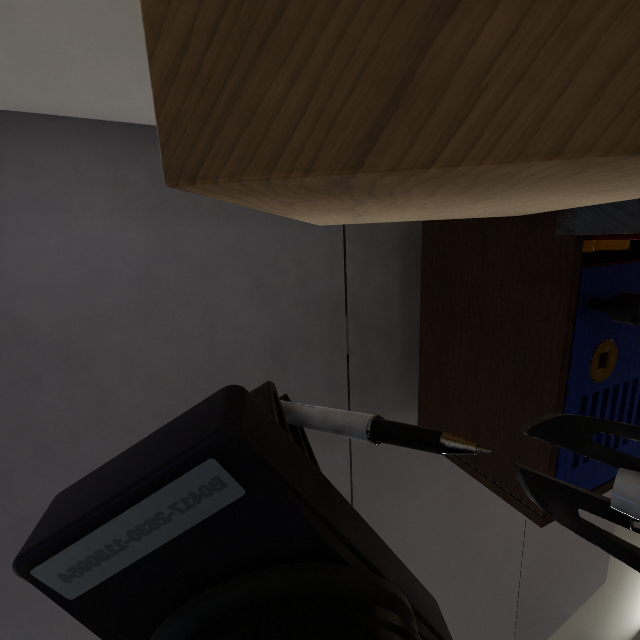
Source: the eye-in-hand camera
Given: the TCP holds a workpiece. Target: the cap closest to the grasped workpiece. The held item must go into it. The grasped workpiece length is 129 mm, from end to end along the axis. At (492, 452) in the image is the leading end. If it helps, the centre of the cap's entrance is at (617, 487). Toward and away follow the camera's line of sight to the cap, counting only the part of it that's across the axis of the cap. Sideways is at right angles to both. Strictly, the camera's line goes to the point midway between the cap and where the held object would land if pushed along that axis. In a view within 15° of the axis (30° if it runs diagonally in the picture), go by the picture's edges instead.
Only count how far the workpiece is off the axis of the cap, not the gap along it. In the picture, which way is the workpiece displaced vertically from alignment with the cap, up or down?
Down
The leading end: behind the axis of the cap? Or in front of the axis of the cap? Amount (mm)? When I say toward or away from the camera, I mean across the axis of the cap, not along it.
In front, 3.7 mm
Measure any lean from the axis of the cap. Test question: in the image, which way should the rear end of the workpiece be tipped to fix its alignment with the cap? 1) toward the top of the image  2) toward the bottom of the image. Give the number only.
1
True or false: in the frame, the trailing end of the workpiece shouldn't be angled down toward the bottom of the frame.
True
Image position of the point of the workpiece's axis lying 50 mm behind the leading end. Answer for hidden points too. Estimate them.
(347, 423)
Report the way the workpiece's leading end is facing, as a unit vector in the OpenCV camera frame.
[0.67, -0.08, -0.74]
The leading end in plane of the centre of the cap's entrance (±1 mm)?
No
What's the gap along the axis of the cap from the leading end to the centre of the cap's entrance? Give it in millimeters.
23.1 mm
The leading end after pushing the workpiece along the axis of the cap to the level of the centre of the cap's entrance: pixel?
(610, 501)
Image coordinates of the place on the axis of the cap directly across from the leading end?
(501, 442)
